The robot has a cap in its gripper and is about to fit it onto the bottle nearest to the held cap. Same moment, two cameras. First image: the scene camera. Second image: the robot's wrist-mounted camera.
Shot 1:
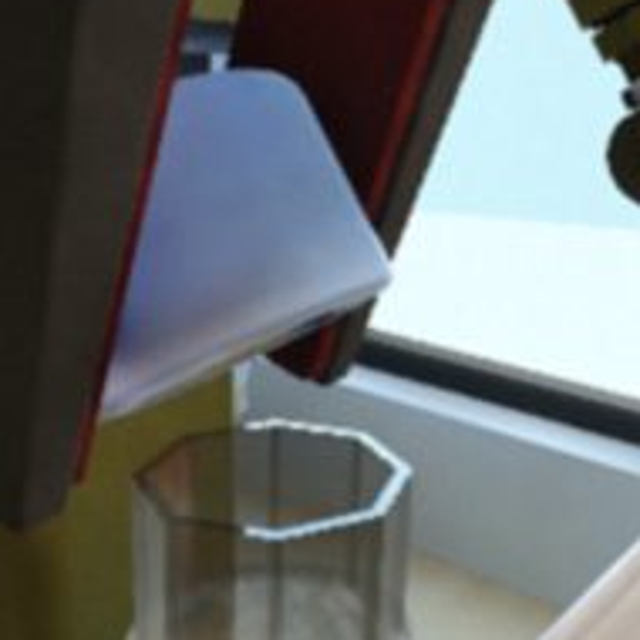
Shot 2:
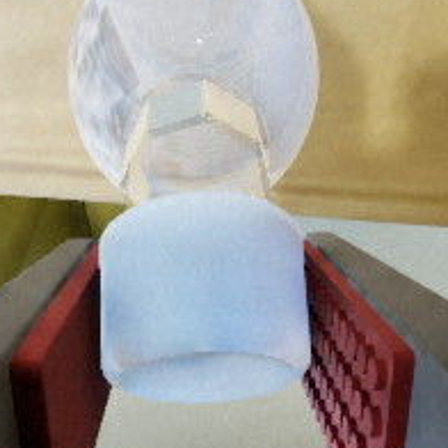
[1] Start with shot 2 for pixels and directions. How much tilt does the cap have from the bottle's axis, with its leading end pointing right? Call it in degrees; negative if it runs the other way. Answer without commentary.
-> -1

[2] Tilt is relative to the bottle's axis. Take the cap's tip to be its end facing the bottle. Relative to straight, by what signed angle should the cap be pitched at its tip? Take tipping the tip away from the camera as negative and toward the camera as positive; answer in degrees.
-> -33°

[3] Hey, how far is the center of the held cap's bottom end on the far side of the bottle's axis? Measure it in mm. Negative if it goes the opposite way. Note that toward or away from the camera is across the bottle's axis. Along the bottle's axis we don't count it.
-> 3

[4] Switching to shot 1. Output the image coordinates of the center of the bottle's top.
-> (275, 471)

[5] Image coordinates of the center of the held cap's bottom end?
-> (247, 355)

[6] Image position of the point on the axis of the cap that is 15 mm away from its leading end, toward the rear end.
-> (177, 212)

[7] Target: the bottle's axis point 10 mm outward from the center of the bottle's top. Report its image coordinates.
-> (277, 374)

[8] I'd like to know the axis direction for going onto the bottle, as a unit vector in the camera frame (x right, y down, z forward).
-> [-0.08, 0.96, 0.27]

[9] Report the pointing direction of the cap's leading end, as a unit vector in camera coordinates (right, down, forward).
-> [0.43, 0.90, 0.03]

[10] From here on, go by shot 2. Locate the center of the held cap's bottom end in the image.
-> (200, 244)

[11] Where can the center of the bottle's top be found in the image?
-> (197, 194)

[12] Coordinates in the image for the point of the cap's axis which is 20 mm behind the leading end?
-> (206, 363)

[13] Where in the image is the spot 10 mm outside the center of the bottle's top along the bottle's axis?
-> (198, 221)

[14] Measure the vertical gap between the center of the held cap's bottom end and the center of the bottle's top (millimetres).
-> 11 mm

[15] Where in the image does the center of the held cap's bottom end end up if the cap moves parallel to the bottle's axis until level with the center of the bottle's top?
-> (199, 212)

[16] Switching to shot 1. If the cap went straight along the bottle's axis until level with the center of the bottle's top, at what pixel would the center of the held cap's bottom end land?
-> (246, 463)

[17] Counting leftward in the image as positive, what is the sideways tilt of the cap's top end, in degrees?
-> 26°
